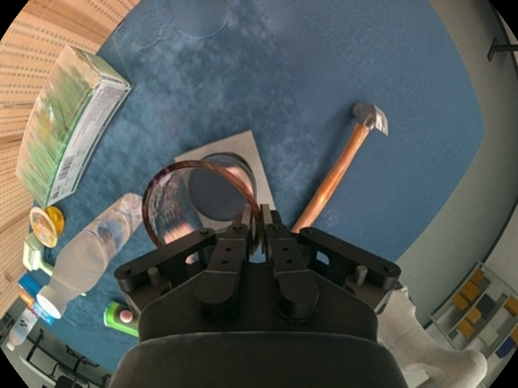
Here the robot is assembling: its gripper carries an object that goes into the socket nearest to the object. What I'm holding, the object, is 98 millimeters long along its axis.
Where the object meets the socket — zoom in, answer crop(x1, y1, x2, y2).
crop(140, 110, 290, 260)
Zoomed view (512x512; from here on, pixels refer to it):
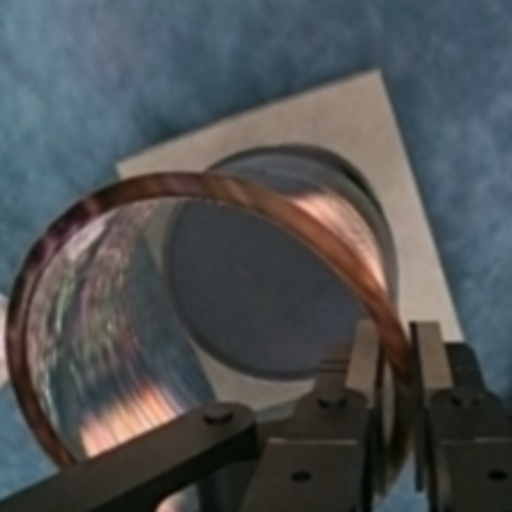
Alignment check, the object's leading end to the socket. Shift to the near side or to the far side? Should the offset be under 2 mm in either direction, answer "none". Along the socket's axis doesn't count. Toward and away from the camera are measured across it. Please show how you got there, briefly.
Leading end at (278, 267), socket at (291, 241)
Gap along the axis ≈ 61.4 mm
Pushed straight in, it lands at (287, 222)
Its miss has a component of 18.3 px to the near side
Scale that way ≈ 2.29 px/mm
Offset = 18.3 / 2.29 = 8.0 mm
Final answer: far side
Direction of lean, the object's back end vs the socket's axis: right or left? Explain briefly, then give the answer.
Leading end at (278, 267)
50 mm back along its center line: (242, 317)
If it were straight, that would be at (268, 324)
The difference has a component of 26.1 px left
At about 3.69 px/mm, that's 26.1 / 3.69 = 7.1 mm
Its back end leans asin(7.1 / 50) = 8° that way, so its leading end points right
Final answer: left
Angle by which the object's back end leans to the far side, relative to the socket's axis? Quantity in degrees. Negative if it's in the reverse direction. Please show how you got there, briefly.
Leading end at (278, 267)
50 mm back along its center line: (242, 317)
If it were straight, that would be at (268, 324)
The difference has a component of 2.5 px to the near side
At about 3.41 px/mm, that's 2.5 / 3.41 = 0.7 mm
Its back end leans asin(0.7 / 50) = 1° that way, so its leading end points to the far side
Final answer: -1
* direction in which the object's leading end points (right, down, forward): [0.02, -0.29, 0.96]
